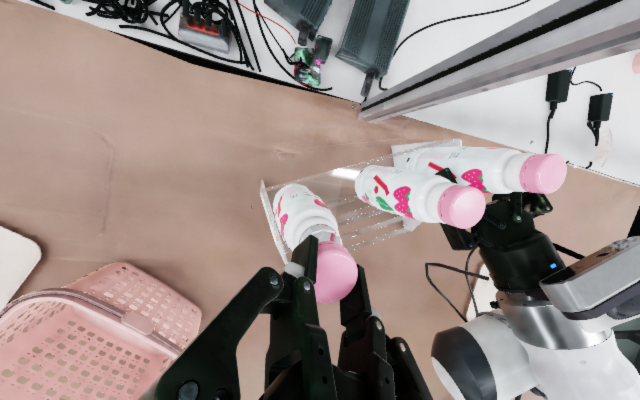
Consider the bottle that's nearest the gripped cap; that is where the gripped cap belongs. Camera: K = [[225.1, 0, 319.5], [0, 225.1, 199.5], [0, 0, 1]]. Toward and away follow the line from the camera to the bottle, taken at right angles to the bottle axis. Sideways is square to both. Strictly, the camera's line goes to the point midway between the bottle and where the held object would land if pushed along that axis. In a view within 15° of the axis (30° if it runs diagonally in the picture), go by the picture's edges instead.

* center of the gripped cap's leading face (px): (324, 266)
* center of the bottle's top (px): (322, 249)
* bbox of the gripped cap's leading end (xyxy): [297, 240, 350, 290]
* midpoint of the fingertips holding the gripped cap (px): (329, 257)
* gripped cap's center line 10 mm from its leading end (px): (328, 273)
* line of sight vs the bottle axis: 27.0°
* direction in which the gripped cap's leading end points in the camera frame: [-0.23, -0.22, 0.95]
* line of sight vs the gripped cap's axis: 32.6°
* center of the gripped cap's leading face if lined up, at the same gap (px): (328, 259)
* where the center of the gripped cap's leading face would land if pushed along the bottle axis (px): (319, 256)

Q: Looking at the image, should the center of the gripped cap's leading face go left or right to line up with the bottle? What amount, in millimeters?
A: right, 5 mm

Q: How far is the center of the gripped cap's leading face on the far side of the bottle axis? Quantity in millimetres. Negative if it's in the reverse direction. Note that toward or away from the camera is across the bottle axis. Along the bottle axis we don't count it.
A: 3

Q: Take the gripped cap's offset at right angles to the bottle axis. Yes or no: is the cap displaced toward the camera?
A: No

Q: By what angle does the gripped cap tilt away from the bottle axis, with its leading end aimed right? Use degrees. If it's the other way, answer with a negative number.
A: 1.4

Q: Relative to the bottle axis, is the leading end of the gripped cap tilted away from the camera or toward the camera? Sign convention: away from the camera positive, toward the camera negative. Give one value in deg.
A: -1.9
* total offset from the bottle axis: 6 mm
